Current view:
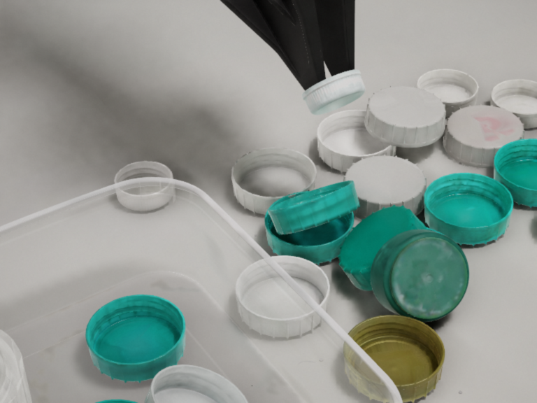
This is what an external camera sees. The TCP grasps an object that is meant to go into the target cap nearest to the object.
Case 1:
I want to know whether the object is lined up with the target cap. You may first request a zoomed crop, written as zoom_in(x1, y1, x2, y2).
zoom_in(190, 70, 520, 400)
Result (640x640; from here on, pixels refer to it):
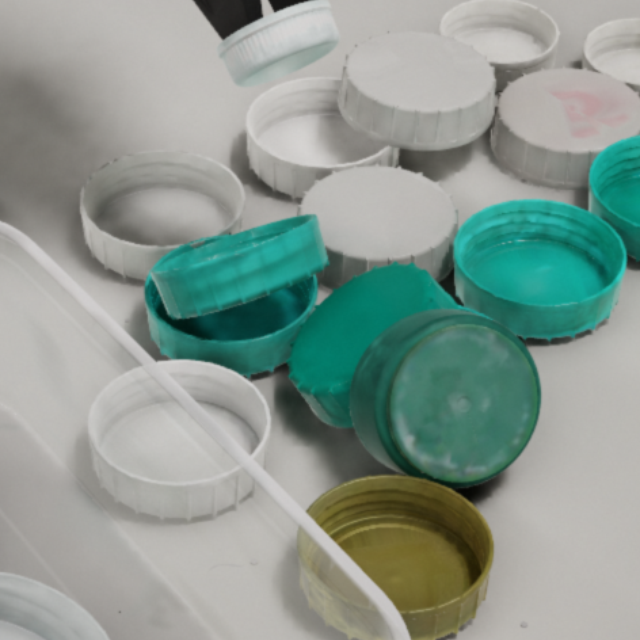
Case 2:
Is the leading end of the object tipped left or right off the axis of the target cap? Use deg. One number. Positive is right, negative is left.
+4
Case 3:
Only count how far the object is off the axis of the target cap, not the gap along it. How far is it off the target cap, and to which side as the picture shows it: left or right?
25.2 mm to the right
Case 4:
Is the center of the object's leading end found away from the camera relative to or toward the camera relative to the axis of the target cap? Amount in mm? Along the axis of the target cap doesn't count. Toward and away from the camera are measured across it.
Unclear from this view: probably between 17.0 mm toward and 3.0 mm toward. I'd look again from closer, or from another side.
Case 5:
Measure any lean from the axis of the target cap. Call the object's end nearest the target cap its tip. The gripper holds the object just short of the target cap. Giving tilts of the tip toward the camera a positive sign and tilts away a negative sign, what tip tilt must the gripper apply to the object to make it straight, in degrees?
-11°
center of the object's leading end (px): (289, 65)
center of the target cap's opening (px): (233, 243)
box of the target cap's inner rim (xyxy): [154, 215, 312, 271]
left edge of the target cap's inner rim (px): (152, 270)
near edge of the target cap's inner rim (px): (234, 251)
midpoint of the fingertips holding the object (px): (277, 40)
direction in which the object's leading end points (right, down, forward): [0.39, 0.92, -0.11]
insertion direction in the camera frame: [0.33, 0.94, 0.09]
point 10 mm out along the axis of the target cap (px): (219, 202)
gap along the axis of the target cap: 34.7 mm
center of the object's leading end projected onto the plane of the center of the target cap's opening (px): (338, 209)
